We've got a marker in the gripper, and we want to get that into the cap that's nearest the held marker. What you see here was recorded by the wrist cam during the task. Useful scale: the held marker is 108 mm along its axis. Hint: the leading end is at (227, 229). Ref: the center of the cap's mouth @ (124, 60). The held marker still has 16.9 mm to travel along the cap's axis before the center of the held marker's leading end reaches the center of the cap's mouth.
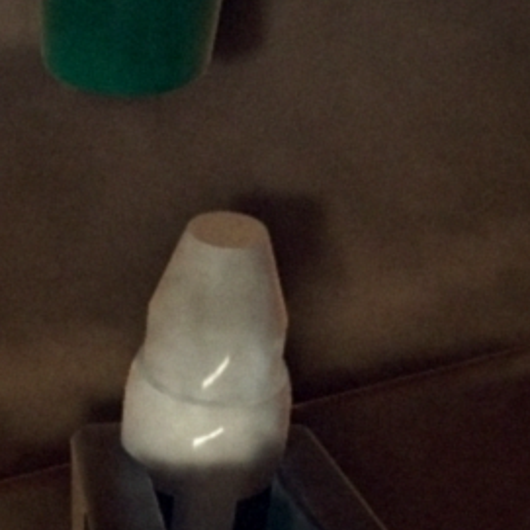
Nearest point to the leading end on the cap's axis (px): (113, 211)
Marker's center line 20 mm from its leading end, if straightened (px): (207, 386)
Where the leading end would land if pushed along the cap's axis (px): (247, 75)

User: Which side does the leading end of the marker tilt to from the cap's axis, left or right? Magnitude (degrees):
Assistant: 0°

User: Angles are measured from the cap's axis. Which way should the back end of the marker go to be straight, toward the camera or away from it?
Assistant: Away from the camera, by 3°.

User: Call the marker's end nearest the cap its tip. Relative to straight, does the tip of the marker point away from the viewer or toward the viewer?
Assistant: away

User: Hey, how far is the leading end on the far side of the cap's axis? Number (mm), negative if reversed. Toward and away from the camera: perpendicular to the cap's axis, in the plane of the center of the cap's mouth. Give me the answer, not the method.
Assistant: -1.8

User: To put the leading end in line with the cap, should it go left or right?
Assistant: Left

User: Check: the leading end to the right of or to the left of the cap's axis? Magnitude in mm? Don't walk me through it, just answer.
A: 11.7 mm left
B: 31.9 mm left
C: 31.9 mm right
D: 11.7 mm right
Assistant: D
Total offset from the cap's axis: 11.8 mm
